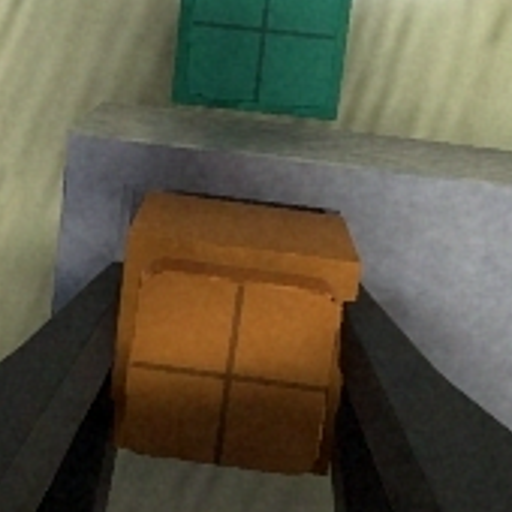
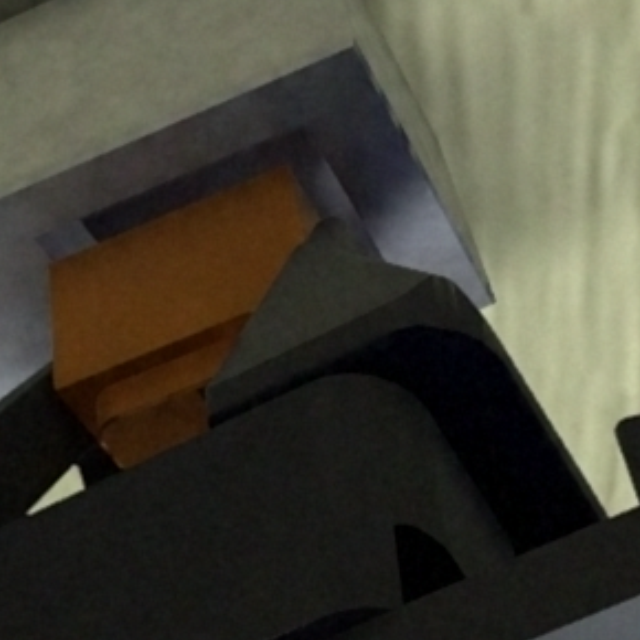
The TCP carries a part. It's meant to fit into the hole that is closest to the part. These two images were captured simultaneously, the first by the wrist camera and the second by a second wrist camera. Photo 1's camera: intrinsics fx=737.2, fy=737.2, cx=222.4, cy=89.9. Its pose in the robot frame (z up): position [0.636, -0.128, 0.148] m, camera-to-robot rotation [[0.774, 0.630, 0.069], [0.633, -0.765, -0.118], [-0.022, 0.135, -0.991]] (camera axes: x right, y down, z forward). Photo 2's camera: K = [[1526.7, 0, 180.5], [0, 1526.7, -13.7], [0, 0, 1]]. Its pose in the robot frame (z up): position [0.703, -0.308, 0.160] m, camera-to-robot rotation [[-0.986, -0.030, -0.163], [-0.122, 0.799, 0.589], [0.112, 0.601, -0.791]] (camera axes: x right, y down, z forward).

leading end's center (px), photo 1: [232, 296]
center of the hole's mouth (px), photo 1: [218, 301]
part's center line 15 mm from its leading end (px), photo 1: [230, 342]
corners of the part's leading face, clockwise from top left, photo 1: [146, 190], [344, 216], [314, 399], [126, 373]
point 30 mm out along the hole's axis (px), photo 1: [212, 401]
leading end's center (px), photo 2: [220, 294]
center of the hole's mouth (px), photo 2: [228, 270]
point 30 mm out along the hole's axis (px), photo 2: [265, 476]
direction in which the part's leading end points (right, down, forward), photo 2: [-0.11, -0.58, 0.81]
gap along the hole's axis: 1.7 mm
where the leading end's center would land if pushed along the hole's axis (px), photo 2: [218, 284]
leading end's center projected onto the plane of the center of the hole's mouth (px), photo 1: [232, 292]
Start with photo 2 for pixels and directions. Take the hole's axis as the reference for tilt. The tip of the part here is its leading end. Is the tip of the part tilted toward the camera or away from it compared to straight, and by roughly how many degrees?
Away from the camera, 2°
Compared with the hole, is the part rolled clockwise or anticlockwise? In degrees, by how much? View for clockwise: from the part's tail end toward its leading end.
0°
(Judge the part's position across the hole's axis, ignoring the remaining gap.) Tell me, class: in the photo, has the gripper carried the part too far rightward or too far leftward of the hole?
It has carried it too far leftward.
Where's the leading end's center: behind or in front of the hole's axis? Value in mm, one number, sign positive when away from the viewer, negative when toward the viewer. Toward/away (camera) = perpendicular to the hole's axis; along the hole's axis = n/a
2.3
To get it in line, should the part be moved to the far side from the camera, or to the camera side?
To the camera side, 2.3 mm.
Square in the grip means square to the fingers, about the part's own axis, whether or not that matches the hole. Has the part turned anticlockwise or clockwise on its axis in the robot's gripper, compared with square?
clockwise
